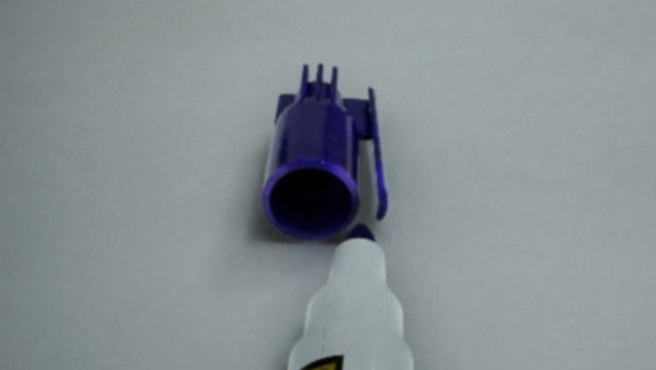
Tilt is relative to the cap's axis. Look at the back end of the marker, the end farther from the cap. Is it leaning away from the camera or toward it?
Away
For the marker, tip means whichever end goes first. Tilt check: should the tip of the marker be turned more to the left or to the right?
left
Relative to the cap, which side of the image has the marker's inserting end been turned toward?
Right
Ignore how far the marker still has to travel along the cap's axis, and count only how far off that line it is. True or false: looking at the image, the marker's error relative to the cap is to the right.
True
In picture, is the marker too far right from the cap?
Yes
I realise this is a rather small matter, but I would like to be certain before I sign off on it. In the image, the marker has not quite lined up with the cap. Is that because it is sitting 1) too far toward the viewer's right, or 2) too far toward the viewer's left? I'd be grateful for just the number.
1
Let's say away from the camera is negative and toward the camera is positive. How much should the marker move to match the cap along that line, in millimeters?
-4.1 mm
